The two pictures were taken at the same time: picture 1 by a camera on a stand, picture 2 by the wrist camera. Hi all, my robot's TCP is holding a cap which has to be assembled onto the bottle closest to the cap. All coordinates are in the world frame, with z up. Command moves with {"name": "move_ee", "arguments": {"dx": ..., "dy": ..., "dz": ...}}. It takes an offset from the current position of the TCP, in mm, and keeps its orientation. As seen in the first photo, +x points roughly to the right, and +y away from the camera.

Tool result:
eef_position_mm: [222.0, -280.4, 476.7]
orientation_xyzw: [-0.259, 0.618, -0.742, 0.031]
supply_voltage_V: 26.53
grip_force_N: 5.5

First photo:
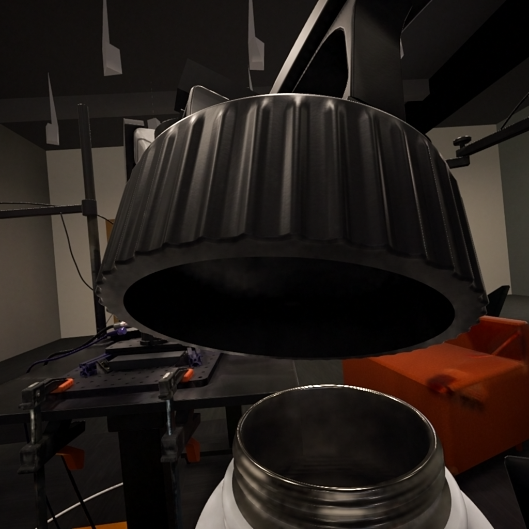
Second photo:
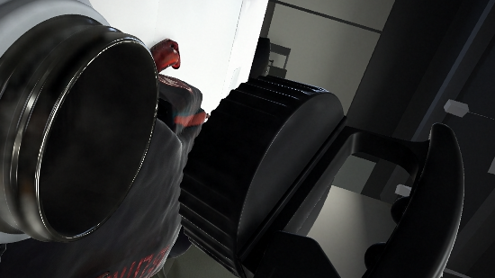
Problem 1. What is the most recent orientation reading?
[-0.259, 0.618, -0.742, 0.031]
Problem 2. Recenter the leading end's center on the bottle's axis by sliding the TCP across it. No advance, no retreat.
{"name": "move_ee", "arguments": {"dx": 11.8, "dy": 32.4, "dz": 0.0}}
